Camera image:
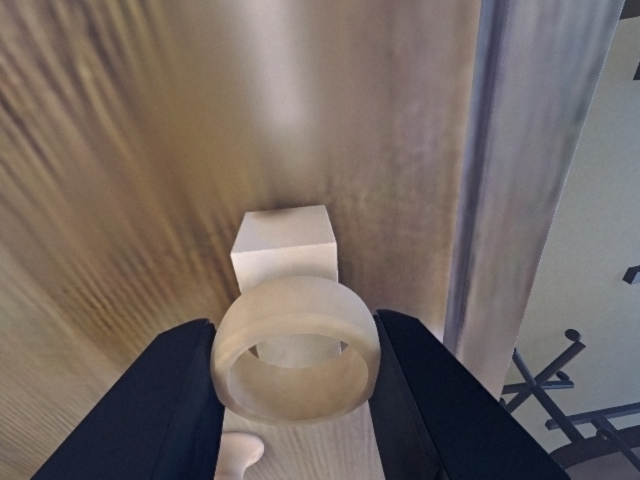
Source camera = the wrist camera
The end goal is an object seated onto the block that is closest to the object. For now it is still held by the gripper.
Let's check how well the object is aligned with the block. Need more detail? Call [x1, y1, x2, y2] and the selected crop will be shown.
[60, 120, 380, 440]
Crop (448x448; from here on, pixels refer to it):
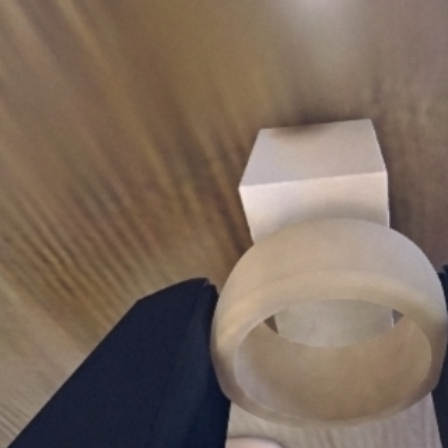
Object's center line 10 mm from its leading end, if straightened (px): [335, 339]
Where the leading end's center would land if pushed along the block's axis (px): [333, 261]
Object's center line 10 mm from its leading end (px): [334, 339]
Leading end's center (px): [334, 295]
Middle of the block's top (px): [330, 286]
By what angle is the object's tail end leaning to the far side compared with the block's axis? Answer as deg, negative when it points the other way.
0
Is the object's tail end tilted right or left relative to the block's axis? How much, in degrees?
1° left
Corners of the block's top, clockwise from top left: [237, 187], [390, 172], [394, 356], [286, 370]
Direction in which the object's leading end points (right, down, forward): [-0.08, -0.49, 0.87]
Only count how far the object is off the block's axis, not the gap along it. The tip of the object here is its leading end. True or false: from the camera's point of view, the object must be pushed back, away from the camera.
True
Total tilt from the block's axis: 1°
